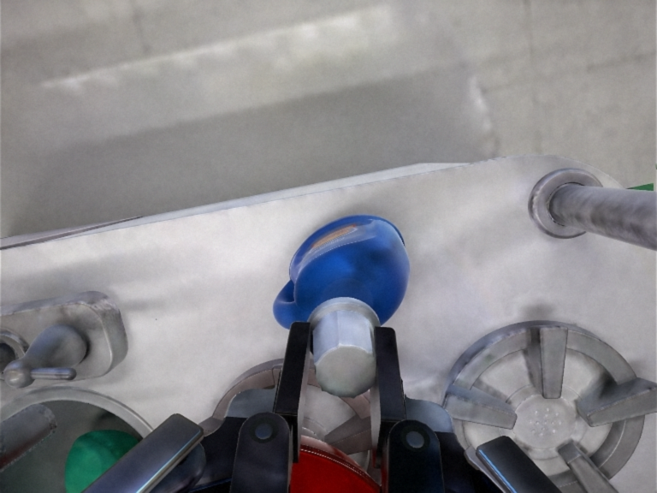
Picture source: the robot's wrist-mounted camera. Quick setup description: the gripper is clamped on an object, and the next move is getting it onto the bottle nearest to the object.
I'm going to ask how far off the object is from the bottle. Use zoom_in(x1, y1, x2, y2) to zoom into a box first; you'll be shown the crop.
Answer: zoom_in(260, 210, 440, 390)
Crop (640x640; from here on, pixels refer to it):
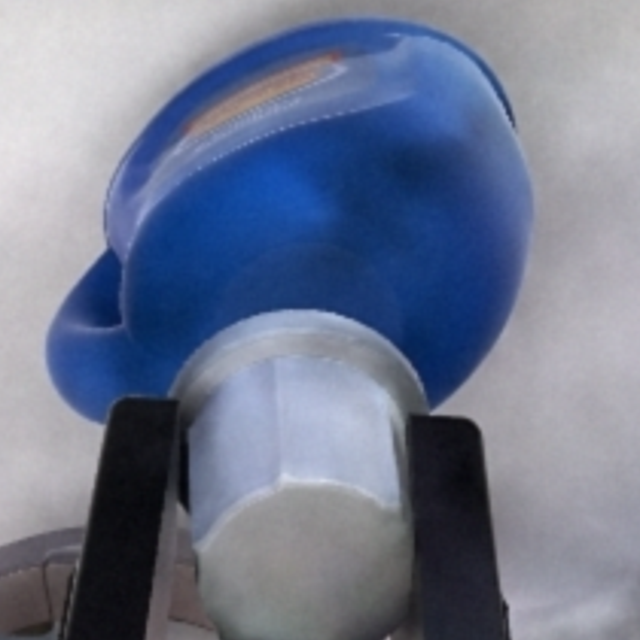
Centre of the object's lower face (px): (295,424)
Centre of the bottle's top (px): (305,332)
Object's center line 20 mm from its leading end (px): (307,550)
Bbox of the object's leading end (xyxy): [163, 307, 428, 534]
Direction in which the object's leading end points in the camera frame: [-0.02, -0.36, 0.93]
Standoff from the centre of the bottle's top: 33.1 mm
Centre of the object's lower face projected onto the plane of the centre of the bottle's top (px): (305,320)

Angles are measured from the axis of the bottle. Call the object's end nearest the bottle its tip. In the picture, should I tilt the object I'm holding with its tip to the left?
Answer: No

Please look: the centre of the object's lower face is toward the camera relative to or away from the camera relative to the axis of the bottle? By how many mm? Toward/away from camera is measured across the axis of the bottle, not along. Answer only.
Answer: Toward, 1.6 mm

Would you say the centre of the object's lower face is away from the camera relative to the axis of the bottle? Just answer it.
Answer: No

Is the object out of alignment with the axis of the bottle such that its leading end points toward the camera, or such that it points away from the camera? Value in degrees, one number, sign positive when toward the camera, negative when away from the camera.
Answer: 9.7

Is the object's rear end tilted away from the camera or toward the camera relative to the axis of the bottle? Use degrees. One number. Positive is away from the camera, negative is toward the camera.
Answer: 9.7
